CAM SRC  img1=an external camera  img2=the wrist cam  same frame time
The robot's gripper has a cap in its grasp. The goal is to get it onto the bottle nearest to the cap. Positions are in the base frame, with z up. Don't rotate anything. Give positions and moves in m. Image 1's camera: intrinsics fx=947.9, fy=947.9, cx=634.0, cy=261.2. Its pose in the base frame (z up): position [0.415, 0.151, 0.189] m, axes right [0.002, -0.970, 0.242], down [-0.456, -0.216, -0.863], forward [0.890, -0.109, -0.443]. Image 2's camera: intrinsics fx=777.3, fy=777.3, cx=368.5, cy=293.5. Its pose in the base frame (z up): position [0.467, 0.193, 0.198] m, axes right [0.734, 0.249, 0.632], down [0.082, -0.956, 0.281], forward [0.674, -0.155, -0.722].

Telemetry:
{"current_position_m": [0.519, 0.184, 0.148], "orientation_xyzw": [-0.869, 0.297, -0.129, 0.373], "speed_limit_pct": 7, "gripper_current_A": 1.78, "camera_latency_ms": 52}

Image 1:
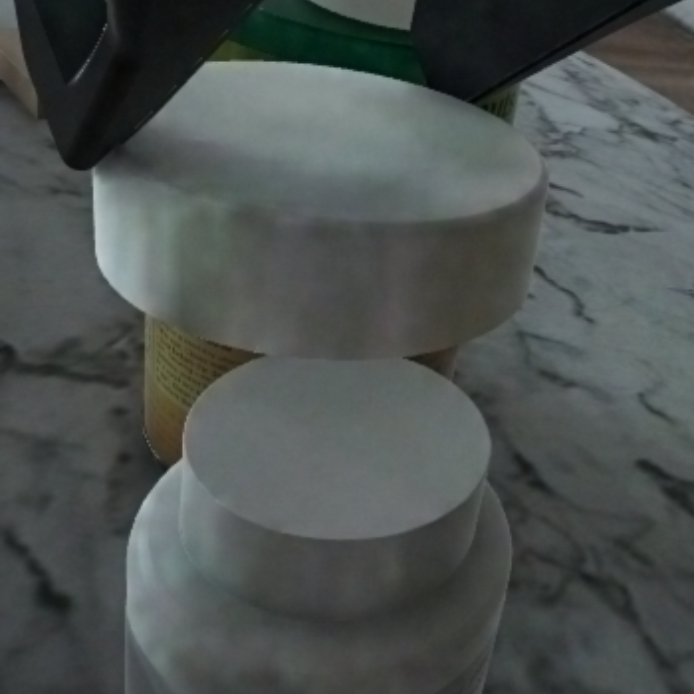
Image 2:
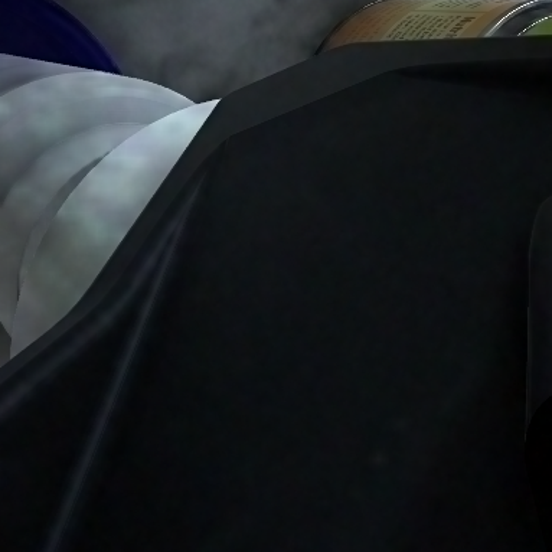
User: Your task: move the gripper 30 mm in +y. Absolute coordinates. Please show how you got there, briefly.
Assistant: Now at [0.519, 0.184, 0.148]
Move by [0.000, 0.030, 0.000]
x: 0.519 + 0.000 = 0.519
y: 0.184 + 0.030 = 0.214
z: 0.148 + 0.000 = 0.148
Answer: [0.519, 0.214, 0.148]
